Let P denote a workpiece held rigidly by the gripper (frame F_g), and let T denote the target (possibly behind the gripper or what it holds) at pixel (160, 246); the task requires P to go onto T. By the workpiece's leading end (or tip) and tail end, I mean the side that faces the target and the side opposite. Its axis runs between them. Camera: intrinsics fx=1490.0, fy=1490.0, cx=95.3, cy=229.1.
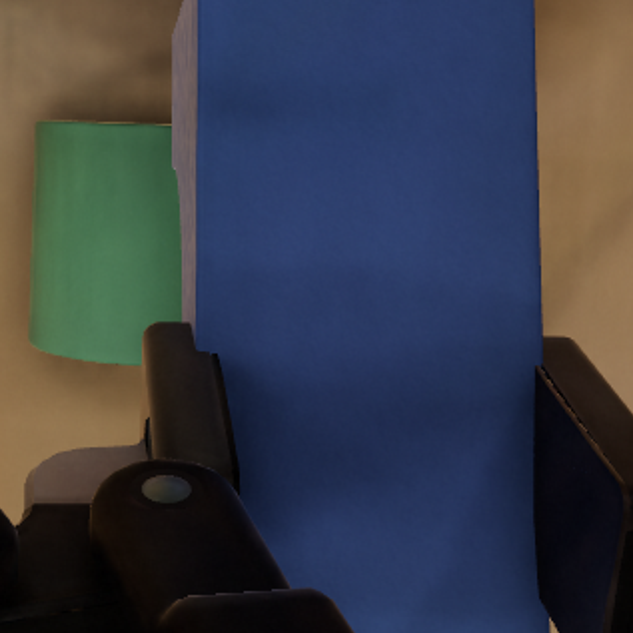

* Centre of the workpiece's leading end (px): [310, 315]
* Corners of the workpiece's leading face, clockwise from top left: [171, 32], [444, 36], [454, 608], [170, 607]
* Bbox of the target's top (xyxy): [118, 126, 204, 365]
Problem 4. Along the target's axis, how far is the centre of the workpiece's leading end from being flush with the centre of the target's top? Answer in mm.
Unclear from nearly end-on: probably 21 to 44 mm. A side view would help.
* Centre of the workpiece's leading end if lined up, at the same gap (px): [183, 264]
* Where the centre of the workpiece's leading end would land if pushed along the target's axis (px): [273, 291]
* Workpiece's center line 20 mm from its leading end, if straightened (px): [347, 338]
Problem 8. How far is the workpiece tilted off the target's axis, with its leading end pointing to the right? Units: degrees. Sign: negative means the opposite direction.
2.6
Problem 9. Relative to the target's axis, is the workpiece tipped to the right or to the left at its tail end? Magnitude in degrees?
2.6° left
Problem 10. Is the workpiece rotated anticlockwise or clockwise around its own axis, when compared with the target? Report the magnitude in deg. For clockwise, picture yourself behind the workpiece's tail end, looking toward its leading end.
0.4° anticlockwise
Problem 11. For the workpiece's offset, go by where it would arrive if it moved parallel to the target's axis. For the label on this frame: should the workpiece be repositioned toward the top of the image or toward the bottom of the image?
Top
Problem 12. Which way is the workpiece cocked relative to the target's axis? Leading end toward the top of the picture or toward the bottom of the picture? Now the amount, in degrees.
10.6° down
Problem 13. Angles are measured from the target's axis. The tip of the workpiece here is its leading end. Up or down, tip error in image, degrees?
Down 10.6°
